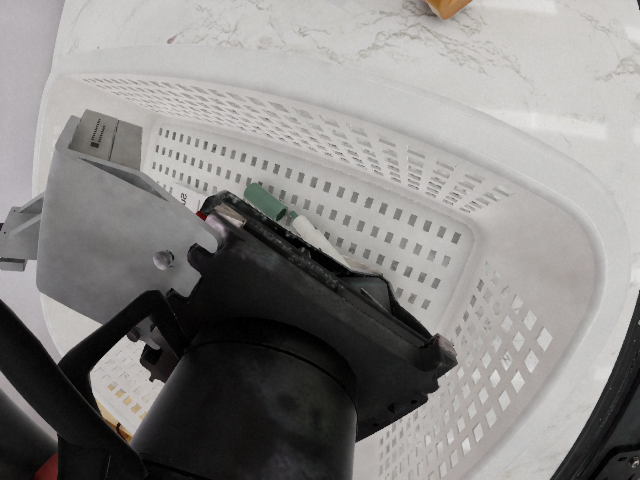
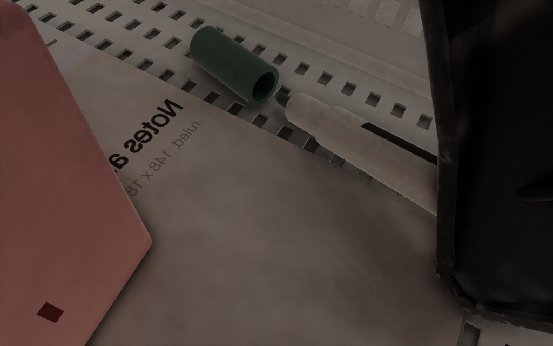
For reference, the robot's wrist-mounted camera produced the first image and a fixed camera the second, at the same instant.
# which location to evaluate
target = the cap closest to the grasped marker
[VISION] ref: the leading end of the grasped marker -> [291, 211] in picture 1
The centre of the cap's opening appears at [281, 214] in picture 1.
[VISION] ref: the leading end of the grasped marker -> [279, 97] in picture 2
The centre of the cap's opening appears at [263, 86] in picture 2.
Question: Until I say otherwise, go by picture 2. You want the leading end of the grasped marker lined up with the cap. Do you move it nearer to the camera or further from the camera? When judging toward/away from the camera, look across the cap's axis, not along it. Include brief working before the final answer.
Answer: Picture 2: leading end at [279, 97], cap at [263, 86]
Picture 1: leading end at [291, 211], cap at [281, 214]
Let g be the gap along the axis, d the offset away from picture 2's camera, and s the offset downward in picture 2
s ≈ 0.0 mm
In picture 2 it looks 6.2 mm out along the axis: 0.85 g + 0.53 d = 6.2
In picture 1 it looks -5.8 mm across the axis (down is positive): -0.89 d + 0.46 s = -5.8
Solving: g = 3.2 mm, d = 6.5 mm
Answer: Nearer

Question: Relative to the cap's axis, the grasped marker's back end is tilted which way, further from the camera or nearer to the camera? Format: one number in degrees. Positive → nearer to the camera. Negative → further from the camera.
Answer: 15
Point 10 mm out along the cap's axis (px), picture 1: [292, 223]
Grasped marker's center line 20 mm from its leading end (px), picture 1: [308, 232]
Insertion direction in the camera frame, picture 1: [-0.77, -0.61, 0.21]
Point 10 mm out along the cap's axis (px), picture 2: [286, 102]
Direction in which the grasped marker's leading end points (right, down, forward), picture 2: [-0.63, -0.48, 0.61]
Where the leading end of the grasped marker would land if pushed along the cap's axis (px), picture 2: [272, 92]
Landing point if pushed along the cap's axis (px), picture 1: [287, 209]
